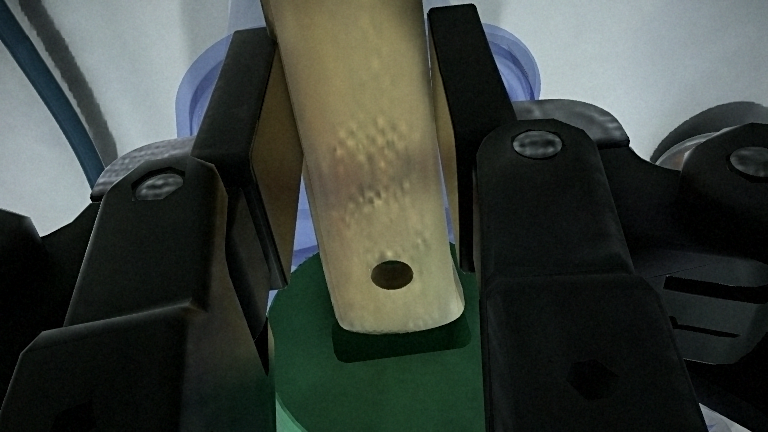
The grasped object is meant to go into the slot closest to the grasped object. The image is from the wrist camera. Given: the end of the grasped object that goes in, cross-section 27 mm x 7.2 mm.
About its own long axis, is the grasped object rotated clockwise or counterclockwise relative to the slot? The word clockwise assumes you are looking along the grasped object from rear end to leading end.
clockwise
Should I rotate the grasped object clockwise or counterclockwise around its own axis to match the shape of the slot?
counterclockwise
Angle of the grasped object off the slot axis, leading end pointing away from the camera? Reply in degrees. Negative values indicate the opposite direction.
-5
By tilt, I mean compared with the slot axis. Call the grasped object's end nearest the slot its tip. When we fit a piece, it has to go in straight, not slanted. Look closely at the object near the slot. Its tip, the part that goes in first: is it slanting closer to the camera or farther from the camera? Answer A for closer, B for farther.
A
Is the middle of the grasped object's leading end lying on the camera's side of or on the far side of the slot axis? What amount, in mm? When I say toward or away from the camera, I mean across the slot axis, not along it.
1 mm to the far side
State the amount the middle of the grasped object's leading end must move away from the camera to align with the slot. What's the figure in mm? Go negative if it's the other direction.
-1
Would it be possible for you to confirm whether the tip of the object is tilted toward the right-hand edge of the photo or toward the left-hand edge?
It is tilted toward the right-hand edge.
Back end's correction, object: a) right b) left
a
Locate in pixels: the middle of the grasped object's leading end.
x=403, y=323
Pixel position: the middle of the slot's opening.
x=401, y=334
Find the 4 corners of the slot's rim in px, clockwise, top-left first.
x=329, y=322, x=462, y=306, x=475, y=346, x=336, y=364
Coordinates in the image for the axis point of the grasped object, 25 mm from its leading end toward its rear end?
x=389, y=240
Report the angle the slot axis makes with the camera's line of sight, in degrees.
33
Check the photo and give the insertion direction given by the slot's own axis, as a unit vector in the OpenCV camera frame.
[-0.06, 0.67, 0.74]
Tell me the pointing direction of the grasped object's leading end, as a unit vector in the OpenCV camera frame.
[0.13, 0.74, 0.66]
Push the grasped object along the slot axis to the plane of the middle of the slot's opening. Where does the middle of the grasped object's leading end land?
x=402, y=332
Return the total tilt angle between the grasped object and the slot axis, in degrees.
13
